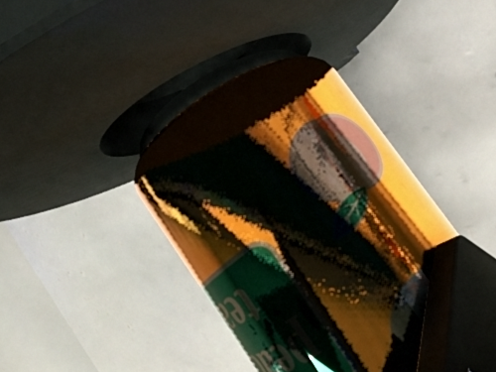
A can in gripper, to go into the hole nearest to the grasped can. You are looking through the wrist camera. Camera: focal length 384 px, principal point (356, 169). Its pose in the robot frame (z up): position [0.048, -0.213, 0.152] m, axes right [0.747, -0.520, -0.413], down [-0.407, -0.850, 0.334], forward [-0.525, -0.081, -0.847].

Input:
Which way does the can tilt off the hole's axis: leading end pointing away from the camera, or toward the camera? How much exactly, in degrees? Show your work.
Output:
If it were straight, the can would be seen about 78° from end-on
It's seen about 68° from end-on
Its tail end leans 78 - 68 = 10° toward the camera, so its leading end points away from the camera
Answer: 10° away

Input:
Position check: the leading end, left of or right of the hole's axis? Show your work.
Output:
Leading end at (229, 111), hole at (216, 98)
Gap along the axis ≈ 4.5 mm
Pushed straight in, it lands at (220, 97)
Its miss has a component of 4.1 px right
Scale that way ≈ 3.87 px/mm
Offset = 4.1 / 3.87 = 1.1 mm
Answer: right

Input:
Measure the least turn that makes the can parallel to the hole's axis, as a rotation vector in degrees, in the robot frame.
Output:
[5, 0, -9]

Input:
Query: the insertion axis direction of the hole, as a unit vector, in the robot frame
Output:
[0.00, 1.00, 0.00]

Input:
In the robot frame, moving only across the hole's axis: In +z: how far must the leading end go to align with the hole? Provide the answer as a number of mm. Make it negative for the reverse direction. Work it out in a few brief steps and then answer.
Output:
Move right ≈ -1.1 mm, along [0.73, 0.00, -0.69]
Move away from the camera ≈ -0.1 mm, along [-0.69, 0.00, -0.73]
z: -1.1 × -0.69 + -0.1 × -0.73 = 0.8 mm
Answer: +0.8

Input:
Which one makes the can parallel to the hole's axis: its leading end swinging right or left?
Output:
right

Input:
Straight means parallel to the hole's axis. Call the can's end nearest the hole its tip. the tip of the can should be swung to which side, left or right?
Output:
right

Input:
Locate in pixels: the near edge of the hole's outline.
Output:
(194, 65)

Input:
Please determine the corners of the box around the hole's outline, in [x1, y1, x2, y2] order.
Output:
[100, 32, 311, 156]

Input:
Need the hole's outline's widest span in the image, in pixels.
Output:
238

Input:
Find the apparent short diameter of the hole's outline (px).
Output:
62

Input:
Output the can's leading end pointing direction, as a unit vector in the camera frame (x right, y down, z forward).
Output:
[-0.59, -0.80, 0.08]

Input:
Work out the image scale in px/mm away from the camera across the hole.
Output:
1.0

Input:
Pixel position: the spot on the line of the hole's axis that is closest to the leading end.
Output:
(226, 113)

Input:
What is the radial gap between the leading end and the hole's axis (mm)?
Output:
1.1
